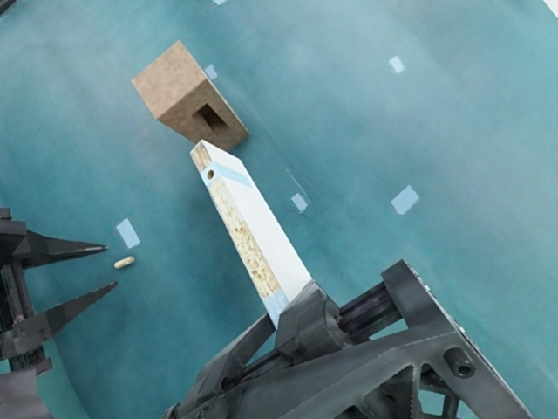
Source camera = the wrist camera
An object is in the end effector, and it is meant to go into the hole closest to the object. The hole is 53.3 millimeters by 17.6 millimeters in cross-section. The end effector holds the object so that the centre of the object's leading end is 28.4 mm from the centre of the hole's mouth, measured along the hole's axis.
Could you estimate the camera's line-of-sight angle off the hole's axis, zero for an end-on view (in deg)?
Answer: 58°
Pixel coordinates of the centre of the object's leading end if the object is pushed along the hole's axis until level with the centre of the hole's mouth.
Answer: (201, 133)
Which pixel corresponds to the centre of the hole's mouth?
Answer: (212, 122)
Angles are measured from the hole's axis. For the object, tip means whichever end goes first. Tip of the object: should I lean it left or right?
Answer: Left.
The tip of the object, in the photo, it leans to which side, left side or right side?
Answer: right
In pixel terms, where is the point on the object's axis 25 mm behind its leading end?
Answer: (227, 175)
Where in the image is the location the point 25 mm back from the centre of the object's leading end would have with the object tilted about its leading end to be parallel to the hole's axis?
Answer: (231, 177)
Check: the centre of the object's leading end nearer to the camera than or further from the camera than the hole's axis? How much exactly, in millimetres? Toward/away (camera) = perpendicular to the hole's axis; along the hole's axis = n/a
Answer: Further, 5.8 mm
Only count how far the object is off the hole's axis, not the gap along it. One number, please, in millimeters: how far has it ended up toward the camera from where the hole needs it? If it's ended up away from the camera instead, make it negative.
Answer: -5.8 mm
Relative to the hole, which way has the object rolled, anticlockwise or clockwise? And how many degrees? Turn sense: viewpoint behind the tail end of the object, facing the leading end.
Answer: Anticlockwise, 12°
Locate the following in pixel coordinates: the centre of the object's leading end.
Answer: (217, 156)
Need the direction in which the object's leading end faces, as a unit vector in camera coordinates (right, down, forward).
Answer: [-0.49, -0.78, 0.40]
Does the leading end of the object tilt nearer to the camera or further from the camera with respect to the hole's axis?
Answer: Further
